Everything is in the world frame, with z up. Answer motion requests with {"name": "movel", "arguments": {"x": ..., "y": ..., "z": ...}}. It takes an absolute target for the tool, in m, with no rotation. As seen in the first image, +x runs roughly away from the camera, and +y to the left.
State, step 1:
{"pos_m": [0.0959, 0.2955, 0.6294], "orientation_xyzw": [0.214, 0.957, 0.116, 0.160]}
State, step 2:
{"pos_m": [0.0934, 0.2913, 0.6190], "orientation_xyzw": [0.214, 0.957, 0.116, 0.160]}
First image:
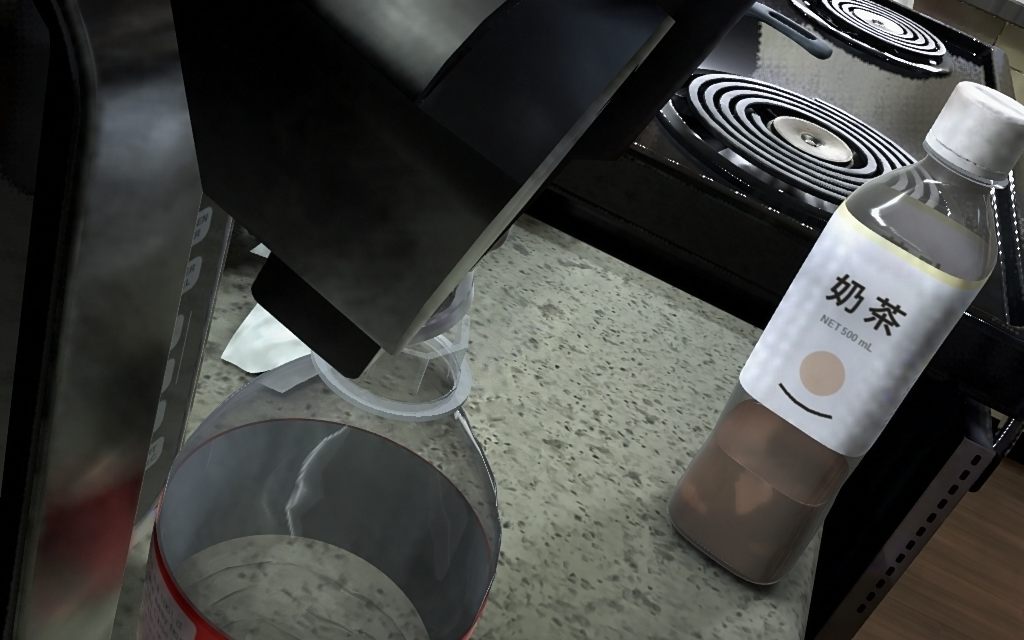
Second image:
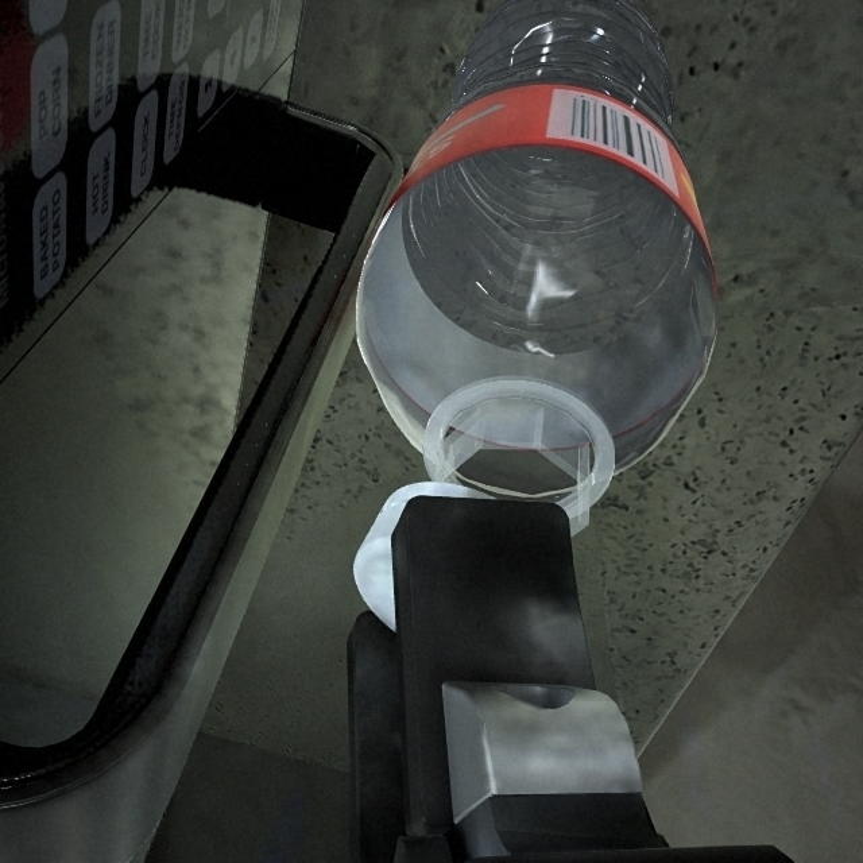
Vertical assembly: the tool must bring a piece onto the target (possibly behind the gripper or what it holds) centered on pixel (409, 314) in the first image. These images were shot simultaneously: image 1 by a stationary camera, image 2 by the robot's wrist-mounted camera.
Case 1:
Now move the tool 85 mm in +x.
{"name": "movel", "arguments": {"x": 0.1784, "y": 0.2913, "z": 0.6190}}
